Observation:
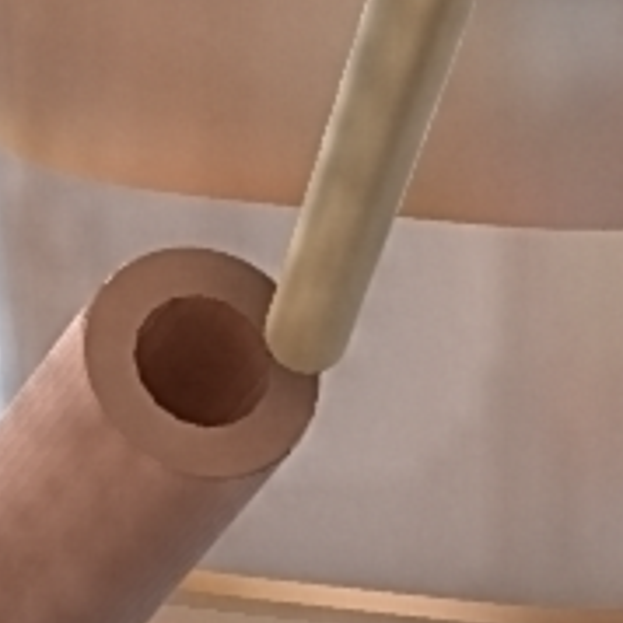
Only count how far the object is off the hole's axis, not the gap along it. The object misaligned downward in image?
No

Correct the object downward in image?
Yes

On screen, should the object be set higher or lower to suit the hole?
lower

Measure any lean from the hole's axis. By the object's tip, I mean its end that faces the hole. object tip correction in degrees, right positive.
-10.5

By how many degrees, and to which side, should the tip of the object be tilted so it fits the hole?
10.5° to the left

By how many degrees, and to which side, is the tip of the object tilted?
10.5° to the right

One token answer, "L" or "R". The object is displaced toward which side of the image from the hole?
R
